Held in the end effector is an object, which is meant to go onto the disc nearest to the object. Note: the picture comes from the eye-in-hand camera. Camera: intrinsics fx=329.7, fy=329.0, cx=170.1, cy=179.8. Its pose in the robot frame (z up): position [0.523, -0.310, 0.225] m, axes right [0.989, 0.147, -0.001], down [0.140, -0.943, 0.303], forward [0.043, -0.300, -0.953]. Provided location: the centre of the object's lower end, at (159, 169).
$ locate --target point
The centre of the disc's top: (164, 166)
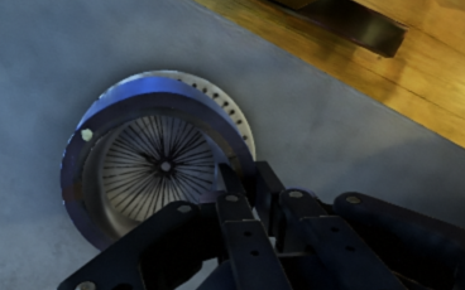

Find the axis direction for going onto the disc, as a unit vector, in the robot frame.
[0.00, 0.00, -1.00]

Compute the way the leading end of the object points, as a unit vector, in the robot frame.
[-0.01, 0.16, -0.99]

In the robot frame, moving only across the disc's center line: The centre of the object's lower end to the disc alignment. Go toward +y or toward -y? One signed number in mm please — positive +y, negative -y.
-0.2

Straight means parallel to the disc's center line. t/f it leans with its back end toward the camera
false

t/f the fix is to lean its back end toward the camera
true

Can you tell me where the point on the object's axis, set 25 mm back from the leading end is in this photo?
(156, 191)

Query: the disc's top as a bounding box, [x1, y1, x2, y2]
[73, 70, 255, 247]

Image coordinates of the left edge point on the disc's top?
(73, 157)

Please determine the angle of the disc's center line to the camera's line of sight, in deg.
15.2°

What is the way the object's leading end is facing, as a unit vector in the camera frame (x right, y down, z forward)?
[0.01, -0.45, 0.89]

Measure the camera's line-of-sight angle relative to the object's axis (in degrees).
25.1°

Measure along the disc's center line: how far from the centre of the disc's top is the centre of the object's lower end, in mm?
Hard to tell from this far: probably 3 to 23 mm. A closer look would help.

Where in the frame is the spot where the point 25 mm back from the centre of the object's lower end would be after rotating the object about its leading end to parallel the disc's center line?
(157, 183)

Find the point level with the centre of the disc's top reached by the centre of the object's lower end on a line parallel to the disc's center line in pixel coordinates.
(159, 165)
